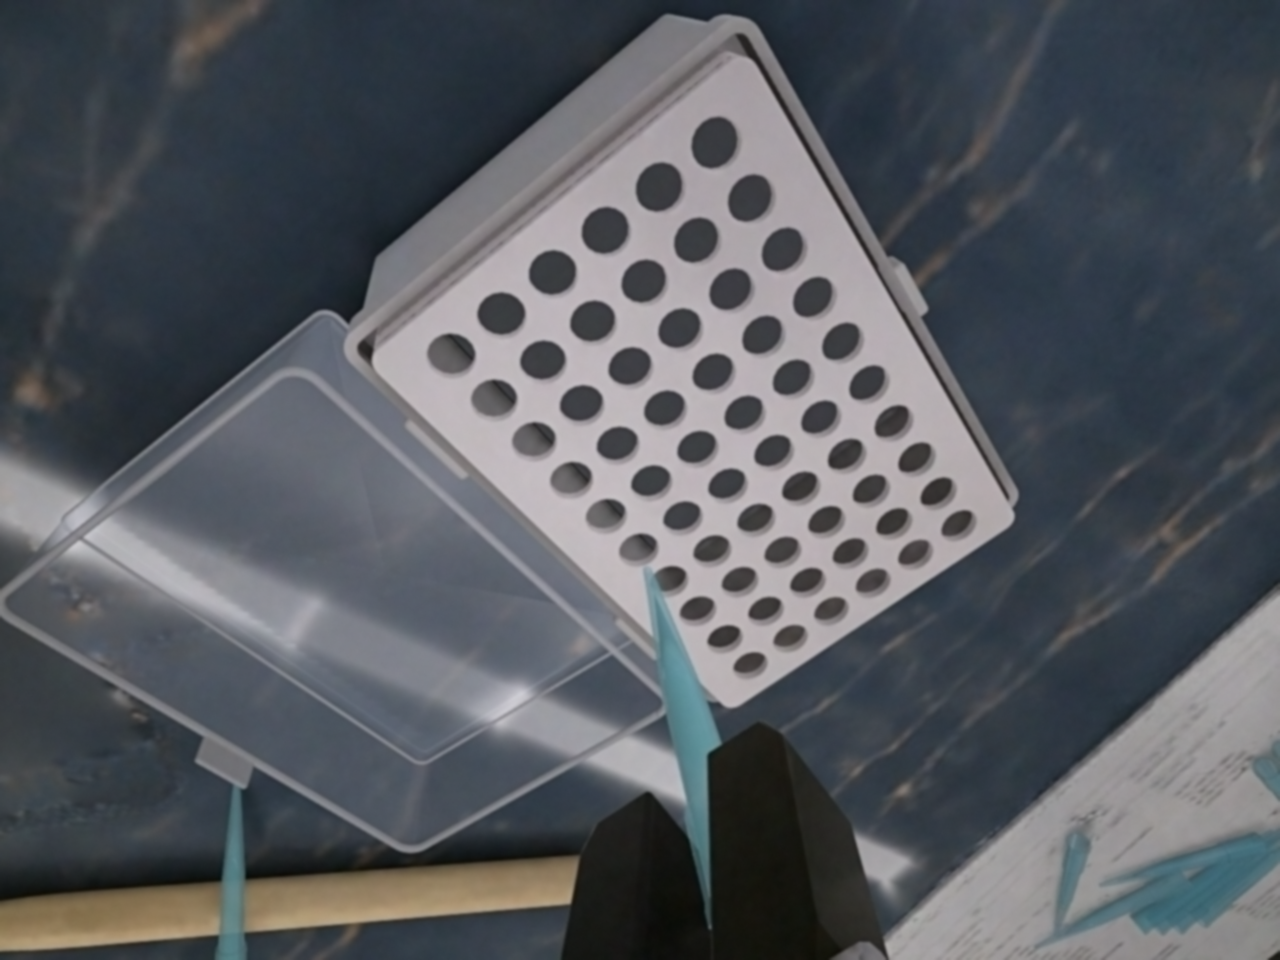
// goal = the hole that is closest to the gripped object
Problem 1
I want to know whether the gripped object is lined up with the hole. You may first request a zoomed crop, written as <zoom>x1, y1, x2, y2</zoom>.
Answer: <zoom>540, 480, 770, 710</zoom>
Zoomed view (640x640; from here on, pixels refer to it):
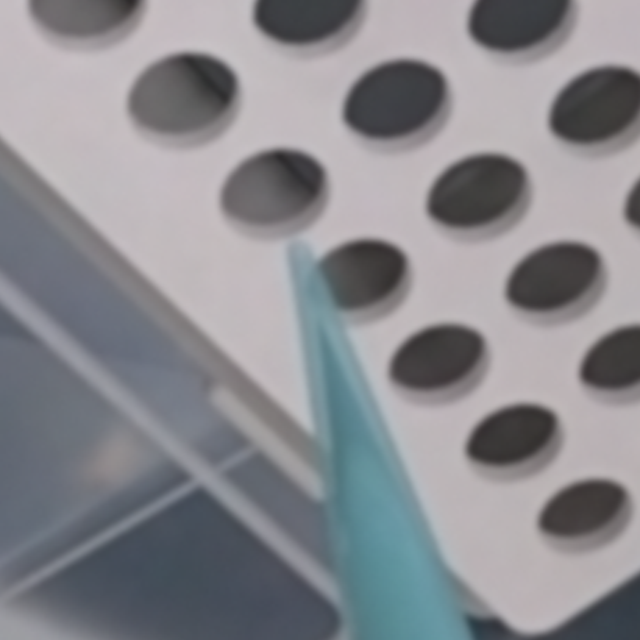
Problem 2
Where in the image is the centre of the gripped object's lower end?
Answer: (297, 248)
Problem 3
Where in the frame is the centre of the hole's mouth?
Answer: (275, 196)
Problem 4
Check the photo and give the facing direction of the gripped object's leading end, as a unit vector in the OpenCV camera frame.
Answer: [-0.16, -0.51, 0.85]
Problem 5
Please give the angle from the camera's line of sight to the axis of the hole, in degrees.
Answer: 37 degrees
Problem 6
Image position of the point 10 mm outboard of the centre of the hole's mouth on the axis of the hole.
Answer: (304, 283)
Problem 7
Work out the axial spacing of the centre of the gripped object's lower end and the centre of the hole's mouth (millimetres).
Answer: 8.6 mm
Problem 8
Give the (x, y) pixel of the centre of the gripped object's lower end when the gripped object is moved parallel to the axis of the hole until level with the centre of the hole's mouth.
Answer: (273, 175)
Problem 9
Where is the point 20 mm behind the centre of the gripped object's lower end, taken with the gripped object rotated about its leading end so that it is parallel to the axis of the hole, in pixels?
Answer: (365, 449)
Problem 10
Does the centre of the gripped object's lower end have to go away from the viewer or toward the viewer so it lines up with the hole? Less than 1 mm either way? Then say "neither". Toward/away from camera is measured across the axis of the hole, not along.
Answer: Away
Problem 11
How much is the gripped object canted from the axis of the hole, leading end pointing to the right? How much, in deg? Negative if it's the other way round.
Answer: 1
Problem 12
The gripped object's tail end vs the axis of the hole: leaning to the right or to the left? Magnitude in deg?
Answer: Left, 1 degree
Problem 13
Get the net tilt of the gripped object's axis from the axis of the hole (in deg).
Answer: 2 degrees
